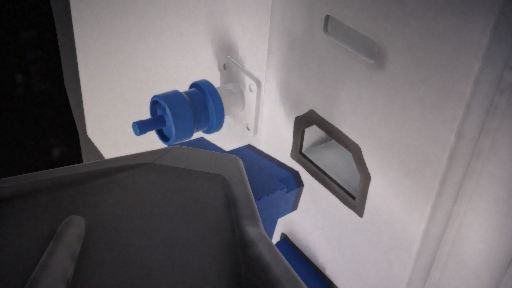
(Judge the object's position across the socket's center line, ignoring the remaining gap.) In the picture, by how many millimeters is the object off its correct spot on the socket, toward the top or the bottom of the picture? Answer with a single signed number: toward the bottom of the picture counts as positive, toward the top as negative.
-1.5 mm

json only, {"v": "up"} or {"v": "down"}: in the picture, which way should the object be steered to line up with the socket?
{"v": "down"}

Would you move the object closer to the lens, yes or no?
Yes

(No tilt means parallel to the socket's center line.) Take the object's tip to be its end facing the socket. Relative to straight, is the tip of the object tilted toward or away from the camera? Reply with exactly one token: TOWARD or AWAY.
AWAY
